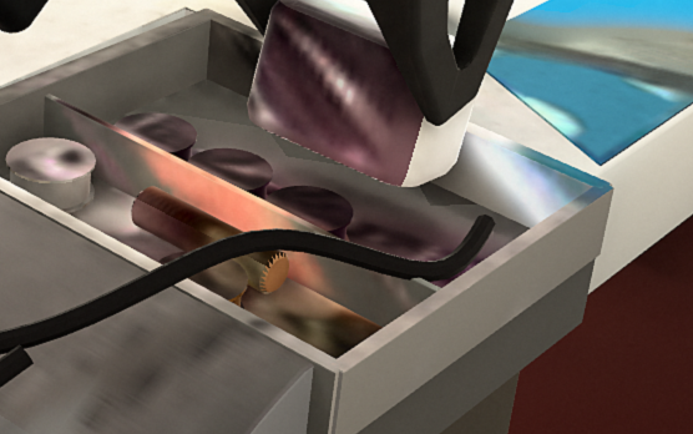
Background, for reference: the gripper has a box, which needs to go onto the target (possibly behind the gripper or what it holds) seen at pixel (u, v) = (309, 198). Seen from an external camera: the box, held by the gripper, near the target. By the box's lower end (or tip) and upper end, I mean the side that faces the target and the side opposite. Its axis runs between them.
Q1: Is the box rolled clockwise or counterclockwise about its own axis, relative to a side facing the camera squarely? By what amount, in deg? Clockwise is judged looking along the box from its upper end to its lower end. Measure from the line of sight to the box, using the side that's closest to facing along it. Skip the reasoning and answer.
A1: clockwise, 24°
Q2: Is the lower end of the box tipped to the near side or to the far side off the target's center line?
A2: near side
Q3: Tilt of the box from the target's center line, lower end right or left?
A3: left
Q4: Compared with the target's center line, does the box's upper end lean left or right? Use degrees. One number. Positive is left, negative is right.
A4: -8
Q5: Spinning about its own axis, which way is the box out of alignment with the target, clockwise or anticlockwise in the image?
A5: It's out anticlockwise.
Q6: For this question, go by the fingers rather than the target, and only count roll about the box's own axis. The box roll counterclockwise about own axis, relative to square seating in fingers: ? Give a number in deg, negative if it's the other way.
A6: +10
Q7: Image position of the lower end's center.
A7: [347, 148]
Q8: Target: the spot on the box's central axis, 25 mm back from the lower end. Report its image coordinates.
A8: [375, 49]
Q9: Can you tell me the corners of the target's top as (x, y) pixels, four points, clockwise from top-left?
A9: [47, 147], [206, 78], [580, 250], [440, 351]
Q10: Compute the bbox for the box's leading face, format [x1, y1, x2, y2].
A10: [247, 107, 445, 192]
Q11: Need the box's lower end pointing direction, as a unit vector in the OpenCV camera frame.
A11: [-0.26, 0.91, 0.32]
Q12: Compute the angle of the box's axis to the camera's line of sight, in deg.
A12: 72°
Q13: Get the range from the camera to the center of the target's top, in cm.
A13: 41.2 cm
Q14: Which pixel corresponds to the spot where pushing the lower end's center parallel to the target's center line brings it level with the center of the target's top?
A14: [340, 202]
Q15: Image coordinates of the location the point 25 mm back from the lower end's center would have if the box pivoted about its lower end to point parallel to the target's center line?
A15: [359, 52]
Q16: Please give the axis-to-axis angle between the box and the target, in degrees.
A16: 13°
